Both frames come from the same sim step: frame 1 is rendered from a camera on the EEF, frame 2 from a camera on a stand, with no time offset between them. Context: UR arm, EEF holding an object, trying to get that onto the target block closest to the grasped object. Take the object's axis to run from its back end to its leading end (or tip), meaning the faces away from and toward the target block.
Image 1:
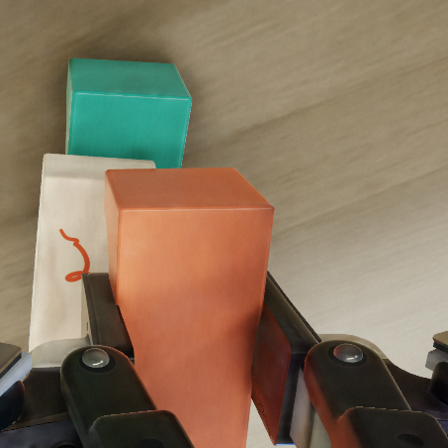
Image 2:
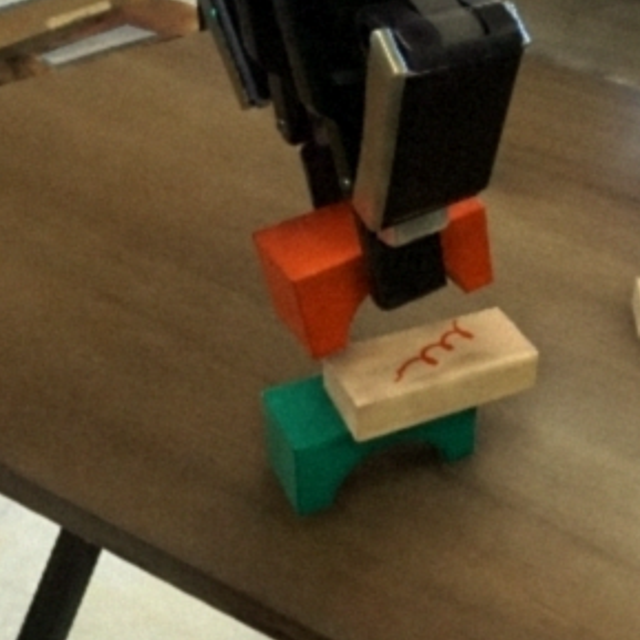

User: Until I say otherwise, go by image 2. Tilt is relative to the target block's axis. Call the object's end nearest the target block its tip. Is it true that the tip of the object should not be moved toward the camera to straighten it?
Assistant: No

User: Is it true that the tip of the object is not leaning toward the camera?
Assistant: Yes

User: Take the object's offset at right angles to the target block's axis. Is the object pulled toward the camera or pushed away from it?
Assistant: pushed

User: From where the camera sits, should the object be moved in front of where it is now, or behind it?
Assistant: in front

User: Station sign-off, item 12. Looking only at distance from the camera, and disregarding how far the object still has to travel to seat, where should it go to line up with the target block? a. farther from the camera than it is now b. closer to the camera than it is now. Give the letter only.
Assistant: b

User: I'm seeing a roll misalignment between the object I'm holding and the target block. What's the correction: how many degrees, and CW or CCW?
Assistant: 4.5° CW

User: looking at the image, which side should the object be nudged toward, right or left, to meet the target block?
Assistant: right

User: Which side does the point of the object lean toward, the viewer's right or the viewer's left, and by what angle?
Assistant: The viewer's right, 9.0°

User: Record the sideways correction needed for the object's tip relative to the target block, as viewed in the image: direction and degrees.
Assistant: Left, 9.0°
